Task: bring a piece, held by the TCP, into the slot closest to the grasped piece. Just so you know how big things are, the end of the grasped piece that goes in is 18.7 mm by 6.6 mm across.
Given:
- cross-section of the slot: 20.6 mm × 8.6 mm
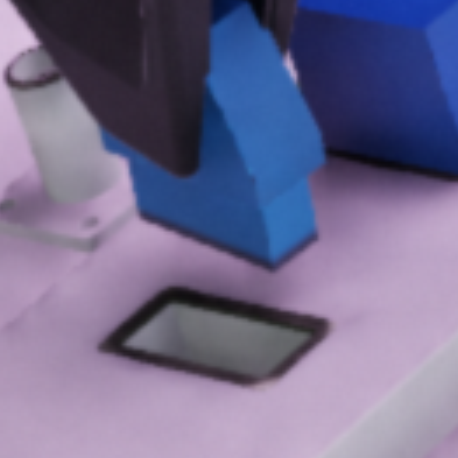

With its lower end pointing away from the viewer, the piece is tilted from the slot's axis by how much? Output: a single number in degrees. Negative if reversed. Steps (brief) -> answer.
If it were straight, the piece would be seen about 61° from end-on
It's seen about 56° from end-on
Its upper end leans 61 - 56 = 5° toward the viewer, so its lower end points away from the viewer
Final answer: 5
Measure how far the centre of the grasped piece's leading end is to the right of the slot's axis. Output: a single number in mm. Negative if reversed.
4.8
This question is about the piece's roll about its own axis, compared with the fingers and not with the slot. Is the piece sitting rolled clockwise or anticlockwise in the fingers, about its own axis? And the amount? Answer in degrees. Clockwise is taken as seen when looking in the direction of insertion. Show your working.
Across its lower end, its midline runs from (206, 245) to (250, 212)
Square in the fingers, that would run from (206, 245) to (250, 211)
So it's rolled about 1° clockwise
Final answer: 1 deg clockwise
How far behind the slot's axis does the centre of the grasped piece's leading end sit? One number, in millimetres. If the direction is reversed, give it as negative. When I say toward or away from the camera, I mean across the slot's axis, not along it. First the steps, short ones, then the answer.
Lower end at (228, 228), slot at (215, 336)
Gap along the axis ≈ 5.2 mm
Pushed straight in, it lands at (243, 272)
Its miss has a component of 51.4 px away from the viewer
Scale that way ≈ 5.06 px/mm
Offset = 51.4 / 5.06 = 10.2 mm
Final answer: 10.2
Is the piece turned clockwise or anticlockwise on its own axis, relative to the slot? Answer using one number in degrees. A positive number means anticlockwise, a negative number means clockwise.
-2
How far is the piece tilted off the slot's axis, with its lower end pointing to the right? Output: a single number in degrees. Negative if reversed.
-7
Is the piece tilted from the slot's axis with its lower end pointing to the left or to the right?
Left
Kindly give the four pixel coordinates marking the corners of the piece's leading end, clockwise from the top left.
(138, 218), (182, 185), (319, 238), (274, 272)
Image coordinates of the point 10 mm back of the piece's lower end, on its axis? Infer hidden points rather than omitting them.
(211, 145)
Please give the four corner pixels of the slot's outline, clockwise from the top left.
(113, 343), (169, 295), (319, 329), (262, 379)
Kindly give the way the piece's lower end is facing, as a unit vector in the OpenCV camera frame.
[0.20, 0.82, 0.54]
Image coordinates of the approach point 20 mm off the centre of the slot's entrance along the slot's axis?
(154, 167)
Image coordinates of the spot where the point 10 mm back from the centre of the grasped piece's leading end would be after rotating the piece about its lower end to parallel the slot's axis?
(198, 144)
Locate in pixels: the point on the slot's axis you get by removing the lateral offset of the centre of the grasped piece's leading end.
(199, 293)
